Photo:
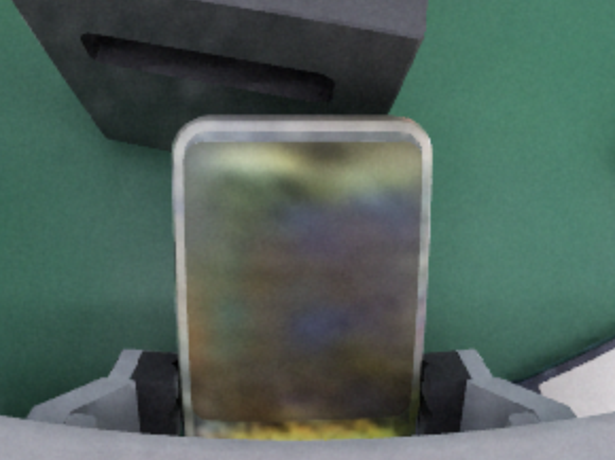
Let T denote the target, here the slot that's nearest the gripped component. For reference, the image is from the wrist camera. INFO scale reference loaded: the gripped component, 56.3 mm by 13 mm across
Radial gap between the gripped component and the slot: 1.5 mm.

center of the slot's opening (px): (204, 68)
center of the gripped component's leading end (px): (302, 115)
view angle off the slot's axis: 66°
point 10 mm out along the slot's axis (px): (193, 108)
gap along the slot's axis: 7.4 mm
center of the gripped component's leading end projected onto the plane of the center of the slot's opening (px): (308, 85)
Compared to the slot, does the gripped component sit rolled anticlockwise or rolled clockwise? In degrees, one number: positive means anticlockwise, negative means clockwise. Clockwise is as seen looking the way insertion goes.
-3
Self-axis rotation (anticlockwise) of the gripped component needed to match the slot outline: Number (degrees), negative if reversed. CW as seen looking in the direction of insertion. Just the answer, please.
3
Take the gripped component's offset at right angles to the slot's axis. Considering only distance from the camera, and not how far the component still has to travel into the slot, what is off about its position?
It is too close to the camera
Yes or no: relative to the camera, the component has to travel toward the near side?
No
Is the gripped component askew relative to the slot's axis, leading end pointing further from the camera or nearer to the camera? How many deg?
23° nearer
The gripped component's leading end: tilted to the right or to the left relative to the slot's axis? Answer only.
left
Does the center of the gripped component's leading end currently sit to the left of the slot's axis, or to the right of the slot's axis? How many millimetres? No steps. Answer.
23.5 mm right
